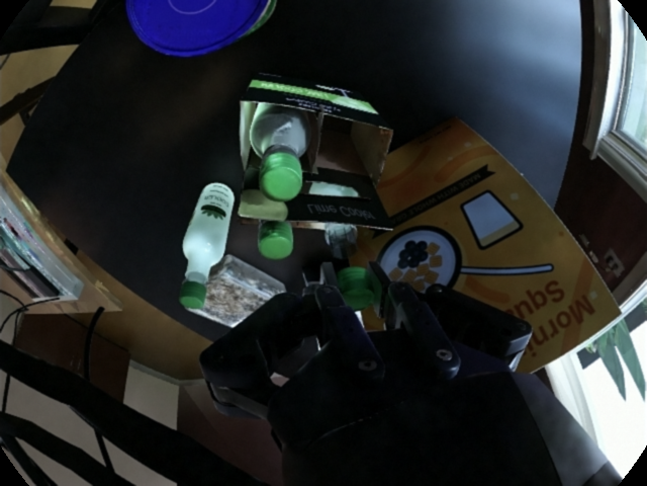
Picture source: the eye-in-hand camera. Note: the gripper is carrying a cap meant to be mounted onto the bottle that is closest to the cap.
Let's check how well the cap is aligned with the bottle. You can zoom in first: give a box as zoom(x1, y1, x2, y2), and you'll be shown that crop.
zoom(280, 190, 410, 320)
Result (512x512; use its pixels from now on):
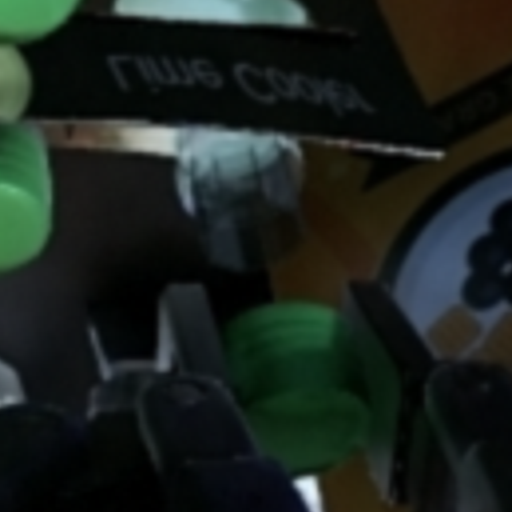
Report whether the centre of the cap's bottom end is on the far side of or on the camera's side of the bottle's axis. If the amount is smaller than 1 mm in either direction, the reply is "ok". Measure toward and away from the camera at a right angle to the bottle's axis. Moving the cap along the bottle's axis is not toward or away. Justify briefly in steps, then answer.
Leading end at (279, 351), bottle at (254, 237)
Gap along the axis ≈ 31.0 mm
Pushed straight on, it lands at (248, 212)
Its miss has a component of 25.1 px towards the camera
Scale that way ≈ 3.56 px/mm
Offset = 25.1 / 3.56 = 7.1 mm
Answer: Camera's side
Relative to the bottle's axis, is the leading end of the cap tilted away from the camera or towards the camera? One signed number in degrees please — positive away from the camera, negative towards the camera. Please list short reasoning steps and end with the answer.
If it were straight, the cap would be seen about 56° from end-on
It's seen about 51° from end-on
Its back end leans 56 - 51 = 5° towards the camera, so its leading end points away from the camera
Answer: 5
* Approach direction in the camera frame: [-0.12, -0.72, 0.68]
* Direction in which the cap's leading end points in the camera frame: [-0.08, -0.67, 0.74]
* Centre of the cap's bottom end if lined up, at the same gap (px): (284, 374)
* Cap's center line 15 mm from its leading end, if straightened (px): (296, 429)
